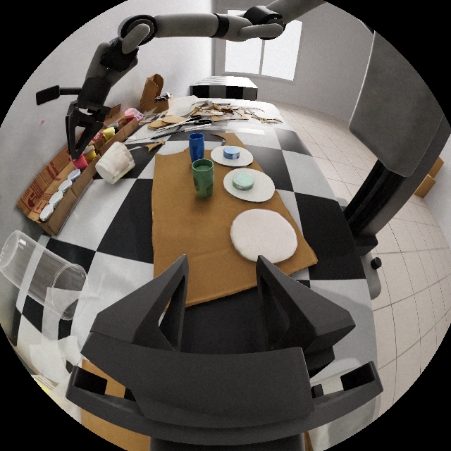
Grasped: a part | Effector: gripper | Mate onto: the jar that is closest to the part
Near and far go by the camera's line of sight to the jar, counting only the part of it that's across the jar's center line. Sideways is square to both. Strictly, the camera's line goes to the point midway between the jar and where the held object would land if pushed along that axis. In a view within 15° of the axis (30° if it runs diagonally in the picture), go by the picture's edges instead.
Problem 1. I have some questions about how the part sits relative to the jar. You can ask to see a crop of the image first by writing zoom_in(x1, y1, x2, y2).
zoom_in(30, 100, 130, 200)
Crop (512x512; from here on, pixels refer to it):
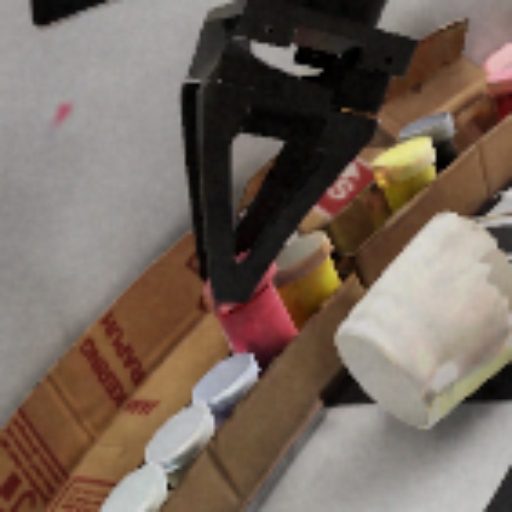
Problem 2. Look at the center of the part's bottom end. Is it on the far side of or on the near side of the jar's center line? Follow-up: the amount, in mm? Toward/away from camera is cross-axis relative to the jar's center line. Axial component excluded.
Unclear from this view: probably between 12.0 mm to the near side and 9.0 mm to the far side. I'd look again from closer, or from another side.
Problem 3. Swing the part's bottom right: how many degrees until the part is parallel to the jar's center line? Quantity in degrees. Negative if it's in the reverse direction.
-1
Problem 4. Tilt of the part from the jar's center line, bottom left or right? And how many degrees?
1° right
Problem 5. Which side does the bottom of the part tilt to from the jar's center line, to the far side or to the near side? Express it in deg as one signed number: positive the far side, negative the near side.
1
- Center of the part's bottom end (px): [243, 288]
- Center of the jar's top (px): [242, 296]
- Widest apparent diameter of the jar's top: 65 px
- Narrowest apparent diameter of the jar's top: 18 px
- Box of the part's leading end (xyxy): [211, 264, 277, 313]
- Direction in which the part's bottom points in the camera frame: [-0.05, 0.57, 0.82]
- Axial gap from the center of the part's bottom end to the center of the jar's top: 1.5 mm
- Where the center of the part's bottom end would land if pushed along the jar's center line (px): [245, 291]
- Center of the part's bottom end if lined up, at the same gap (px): [241, 293]
